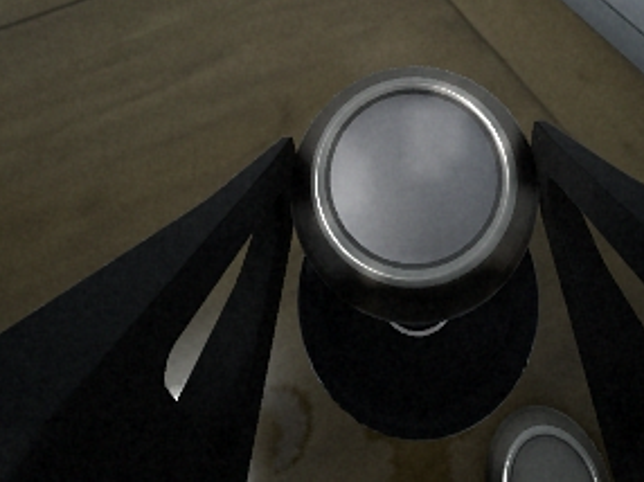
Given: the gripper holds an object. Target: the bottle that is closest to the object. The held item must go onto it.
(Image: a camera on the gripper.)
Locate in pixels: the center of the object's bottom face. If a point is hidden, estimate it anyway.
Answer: (413, 181)

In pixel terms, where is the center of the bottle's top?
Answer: (417, 277)

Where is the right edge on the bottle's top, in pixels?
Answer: (538, 277)

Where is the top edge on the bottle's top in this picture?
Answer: (415, 161)

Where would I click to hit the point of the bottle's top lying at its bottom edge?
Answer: (419, 443)

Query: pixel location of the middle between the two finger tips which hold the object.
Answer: (412, 146)

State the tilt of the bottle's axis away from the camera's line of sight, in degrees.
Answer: 8°

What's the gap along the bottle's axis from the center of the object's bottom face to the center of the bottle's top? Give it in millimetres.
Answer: Can't tell exactly from nearly end-on: roughly 0 to 8 mm. A look from the side would help.

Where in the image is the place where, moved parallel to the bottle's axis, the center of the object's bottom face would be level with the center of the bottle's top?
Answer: (414, 188)

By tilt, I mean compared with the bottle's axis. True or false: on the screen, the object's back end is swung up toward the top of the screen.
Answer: False

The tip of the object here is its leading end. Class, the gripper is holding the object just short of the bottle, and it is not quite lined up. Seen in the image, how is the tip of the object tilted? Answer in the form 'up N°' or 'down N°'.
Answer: up 6°

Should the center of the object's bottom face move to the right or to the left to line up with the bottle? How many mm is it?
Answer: Right, 1 mm

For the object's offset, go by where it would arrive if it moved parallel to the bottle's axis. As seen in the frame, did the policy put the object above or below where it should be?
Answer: Above
